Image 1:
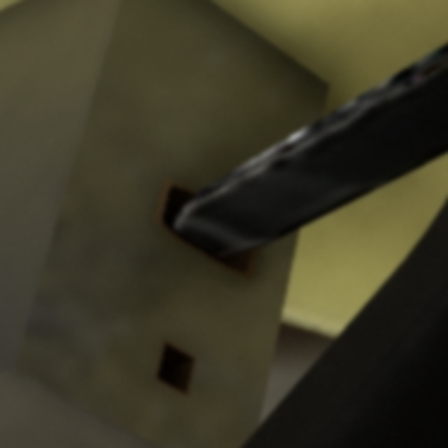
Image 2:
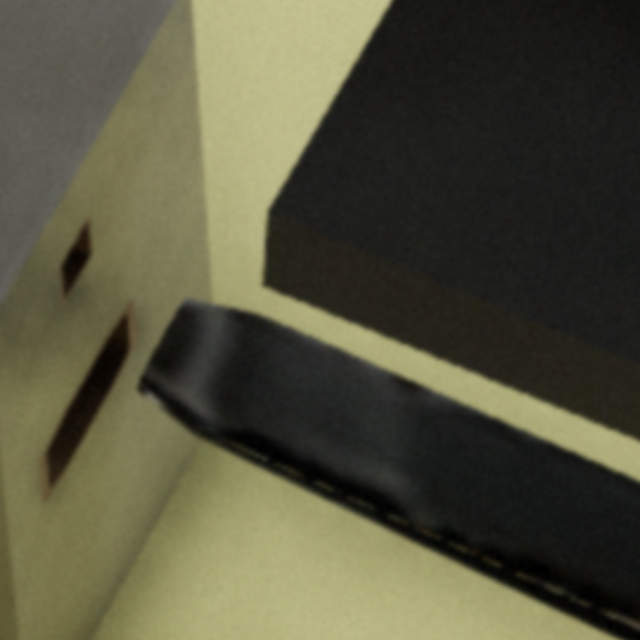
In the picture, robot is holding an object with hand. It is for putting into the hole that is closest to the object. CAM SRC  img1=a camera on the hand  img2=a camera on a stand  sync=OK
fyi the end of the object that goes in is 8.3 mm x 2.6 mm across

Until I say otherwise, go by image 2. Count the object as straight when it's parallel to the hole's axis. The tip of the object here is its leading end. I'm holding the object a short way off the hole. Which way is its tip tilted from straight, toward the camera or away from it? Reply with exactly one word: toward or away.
toward
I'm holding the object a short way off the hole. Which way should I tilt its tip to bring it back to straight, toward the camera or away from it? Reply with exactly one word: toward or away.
away
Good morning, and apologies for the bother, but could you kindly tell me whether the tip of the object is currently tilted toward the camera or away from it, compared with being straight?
Toward
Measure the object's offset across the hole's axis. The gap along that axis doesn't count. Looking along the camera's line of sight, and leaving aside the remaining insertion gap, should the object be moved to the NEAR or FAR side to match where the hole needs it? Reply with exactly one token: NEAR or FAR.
FAR
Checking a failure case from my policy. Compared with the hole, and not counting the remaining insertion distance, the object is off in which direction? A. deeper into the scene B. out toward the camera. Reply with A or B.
B
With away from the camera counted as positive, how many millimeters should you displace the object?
1.2 mm
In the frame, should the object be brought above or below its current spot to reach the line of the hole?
Below
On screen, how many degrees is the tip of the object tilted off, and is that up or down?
4°, up
